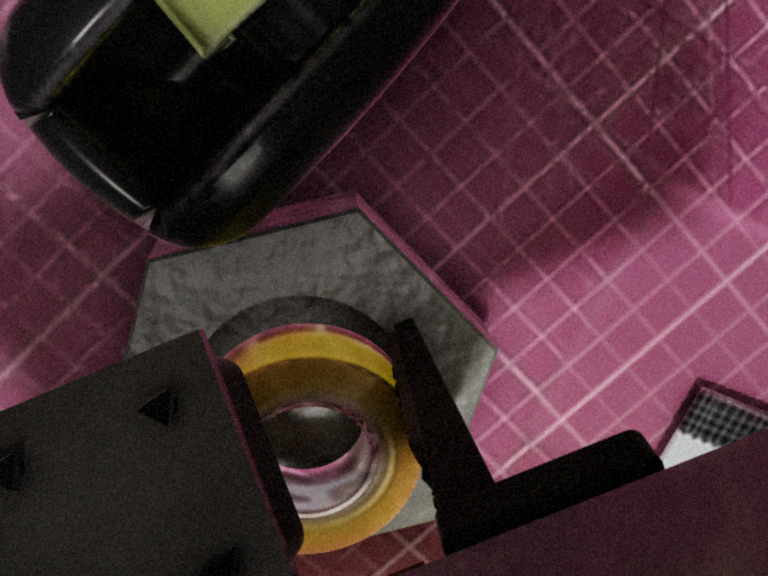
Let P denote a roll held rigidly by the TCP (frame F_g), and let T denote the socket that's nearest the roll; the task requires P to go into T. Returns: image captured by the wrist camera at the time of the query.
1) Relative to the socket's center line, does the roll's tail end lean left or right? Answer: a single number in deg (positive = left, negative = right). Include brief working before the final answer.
Leading end at (305, 419)
10 mm back along its center line: (307, 445)
If it were straight, that would be at (305, 442)
The difference has a component of 1.9 px right
At about 5.02 px/mm, that's 1.9 / 5.02 = 0.4 mm
Its tail end leans asin(0.4 / 10) = 2° that way, so its leading end points left
Answer: -2

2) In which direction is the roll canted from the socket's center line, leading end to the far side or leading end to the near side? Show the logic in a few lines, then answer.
If it were straight, the roll would be seen about 27° from end-on
It's seen about 31° from end-on
Its tail end leans 31 - 27 = 4° to the far side, so its leading end points to the near side
Answer: Near side

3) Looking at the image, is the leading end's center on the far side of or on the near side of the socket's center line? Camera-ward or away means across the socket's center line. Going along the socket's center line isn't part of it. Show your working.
Leading end at (305, 419), socket at (300, 399)
Gap along the axis ≈ 5.3 mm
Pushed straight in, it lands at (305, 407)
Its miss has a component of 8.6 px to the far side
Scale that way ≈ 4.2 px/mm
Offset = 8.6 / 4.2 = 2.0 mm
Answer: Far side
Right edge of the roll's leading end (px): (411, 415)
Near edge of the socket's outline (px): (300, 295)
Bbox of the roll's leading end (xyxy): [196, 323, 410, 507]
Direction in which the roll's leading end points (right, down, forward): [-0.12, -0.39, 0.91]
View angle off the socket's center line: 26°
